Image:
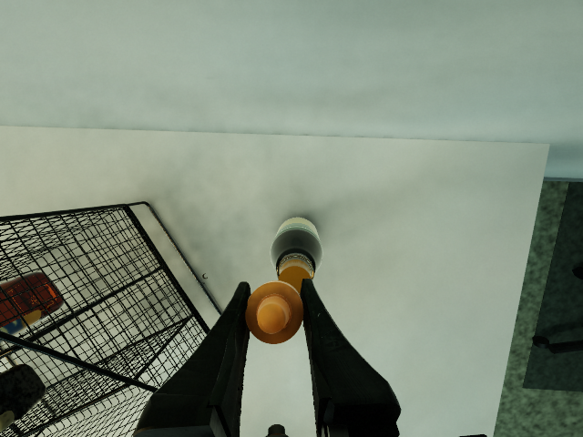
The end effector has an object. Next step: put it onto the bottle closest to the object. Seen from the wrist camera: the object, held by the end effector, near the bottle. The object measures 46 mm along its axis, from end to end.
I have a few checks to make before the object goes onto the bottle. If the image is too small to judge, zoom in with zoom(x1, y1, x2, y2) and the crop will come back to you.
zoom(170, 197, 410, 437)
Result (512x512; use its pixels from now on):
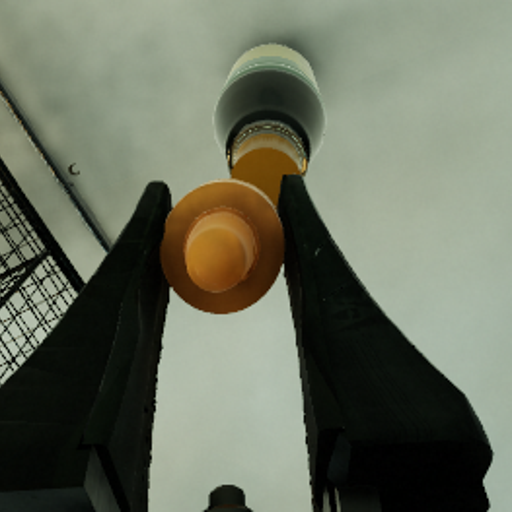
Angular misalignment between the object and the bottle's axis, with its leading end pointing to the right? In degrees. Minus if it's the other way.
-1
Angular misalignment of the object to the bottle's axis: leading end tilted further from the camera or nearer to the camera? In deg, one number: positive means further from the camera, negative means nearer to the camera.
25
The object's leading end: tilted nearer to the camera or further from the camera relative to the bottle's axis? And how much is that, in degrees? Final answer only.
further, 25 degrees
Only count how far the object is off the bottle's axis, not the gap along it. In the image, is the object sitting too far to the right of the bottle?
No
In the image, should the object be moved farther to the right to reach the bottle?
Yes
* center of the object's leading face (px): (225, 238)
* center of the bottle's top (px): (265, 181)
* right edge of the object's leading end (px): (283, 245)
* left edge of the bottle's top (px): (229, 176)
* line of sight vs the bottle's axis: 25 degrees
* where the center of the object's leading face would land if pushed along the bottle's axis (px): (237, 176)
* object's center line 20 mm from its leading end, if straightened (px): (216, 284)
